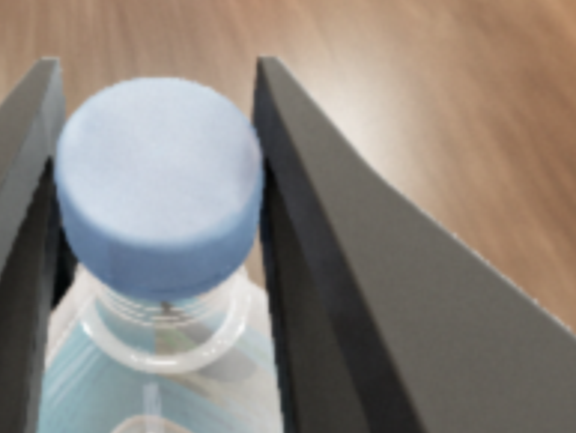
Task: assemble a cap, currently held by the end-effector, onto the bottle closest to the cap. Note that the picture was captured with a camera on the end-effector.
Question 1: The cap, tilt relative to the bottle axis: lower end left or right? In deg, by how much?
0°
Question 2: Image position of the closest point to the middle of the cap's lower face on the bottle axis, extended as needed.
(159, 197)
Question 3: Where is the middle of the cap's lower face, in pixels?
(158, 209)
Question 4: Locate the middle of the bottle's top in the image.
(159, 234)
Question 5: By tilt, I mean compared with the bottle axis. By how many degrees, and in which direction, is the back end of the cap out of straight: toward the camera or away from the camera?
5°, toward the camera
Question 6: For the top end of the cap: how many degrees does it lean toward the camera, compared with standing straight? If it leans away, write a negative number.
+5°
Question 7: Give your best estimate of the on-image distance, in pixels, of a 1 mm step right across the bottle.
5.9
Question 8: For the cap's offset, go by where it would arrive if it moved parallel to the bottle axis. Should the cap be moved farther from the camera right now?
Yes
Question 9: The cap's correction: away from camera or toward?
Away from the camera.
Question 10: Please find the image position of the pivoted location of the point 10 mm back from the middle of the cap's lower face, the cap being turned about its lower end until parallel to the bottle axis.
(158, 169)
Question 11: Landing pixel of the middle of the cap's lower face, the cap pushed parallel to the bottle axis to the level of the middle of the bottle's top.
(159, 246)
